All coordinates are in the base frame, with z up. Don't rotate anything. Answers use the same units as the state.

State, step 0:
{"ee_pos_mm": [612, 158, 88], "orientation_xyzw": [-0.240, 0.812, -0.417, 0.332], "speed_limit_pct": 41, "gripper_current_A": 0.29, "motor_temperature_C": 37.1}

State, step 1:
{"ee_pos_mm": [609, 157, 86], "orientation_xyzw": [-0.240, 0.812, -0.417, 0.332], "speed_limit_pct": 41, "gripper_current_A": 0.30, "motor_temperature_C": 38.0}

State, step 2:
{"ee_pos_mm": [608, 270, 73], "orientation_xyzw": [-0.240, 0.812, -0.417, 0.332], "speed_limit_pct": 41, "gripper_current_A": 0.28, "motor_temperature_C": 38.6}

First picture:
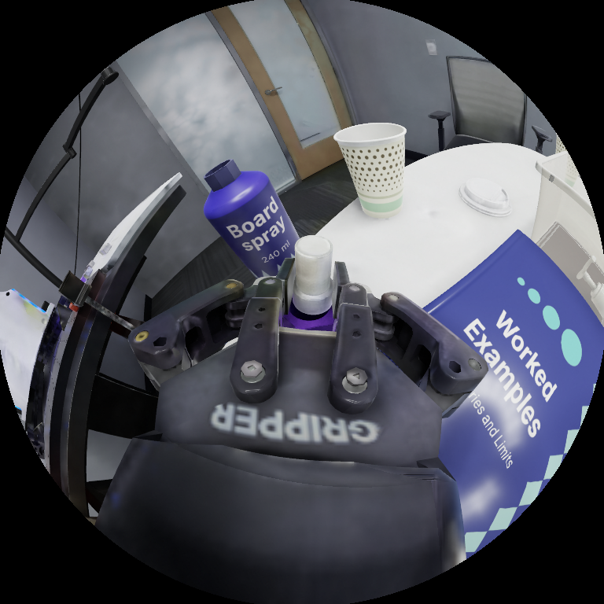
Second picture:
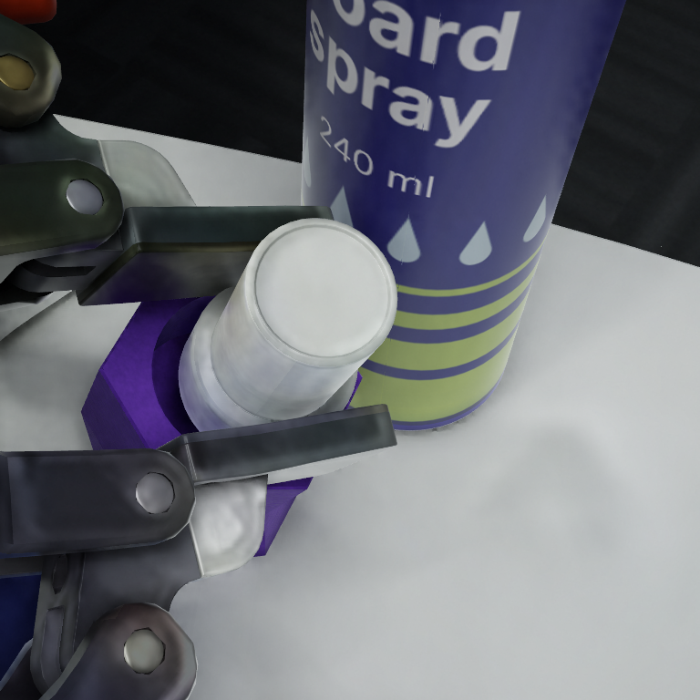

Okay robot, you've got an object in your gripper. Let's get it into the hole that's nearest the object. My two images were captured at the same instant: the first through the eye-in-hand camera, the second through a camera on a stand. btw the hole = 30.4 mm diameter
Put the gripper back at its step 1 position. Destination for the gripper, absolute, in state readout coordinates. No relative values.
[609, 157, 86]

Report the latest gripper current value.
0.28 A
